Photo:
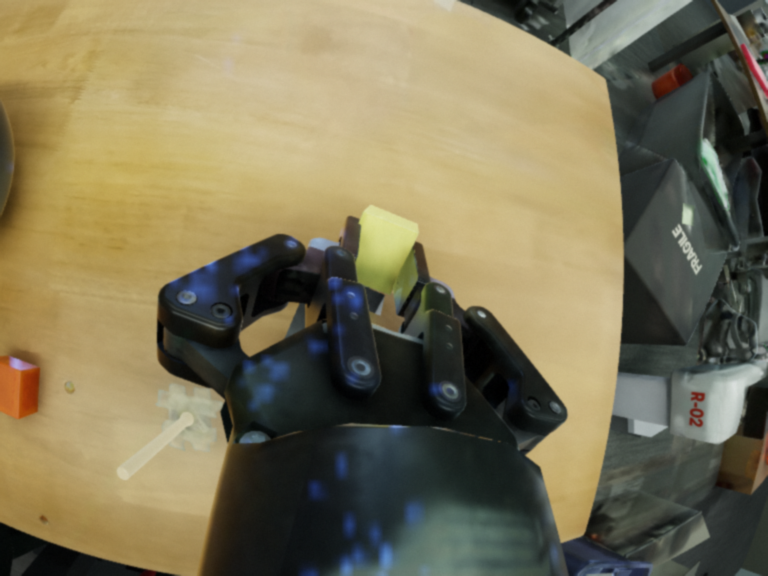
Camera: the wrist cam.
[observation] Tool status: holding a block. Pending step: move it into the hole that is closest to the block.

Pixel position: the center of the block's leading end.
(367, 277)
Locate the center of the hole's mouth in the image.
(357, 293)
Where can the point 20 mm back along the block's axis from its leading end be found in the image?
(382, 242)
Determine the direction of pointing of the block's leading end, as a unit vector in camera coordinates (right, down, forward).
[-0.39, 0.87, 0.32]
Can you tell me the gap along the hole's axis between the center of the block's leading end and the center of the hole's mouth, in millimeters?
11
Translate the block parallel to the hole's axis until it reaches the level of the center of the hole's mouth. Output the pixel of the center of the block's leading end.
(358, 295)
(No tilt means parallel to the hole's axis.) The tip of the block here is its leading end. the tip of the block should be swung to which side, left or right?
left
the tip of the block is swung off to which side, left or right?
right
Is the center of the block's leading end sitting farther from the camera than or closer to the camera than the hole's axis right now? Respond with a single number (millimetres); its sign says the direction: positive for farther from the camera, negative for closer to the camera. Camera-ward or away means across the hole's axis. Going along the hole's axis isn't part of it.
-2
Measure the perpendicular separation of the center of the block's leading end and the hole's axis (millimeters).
2
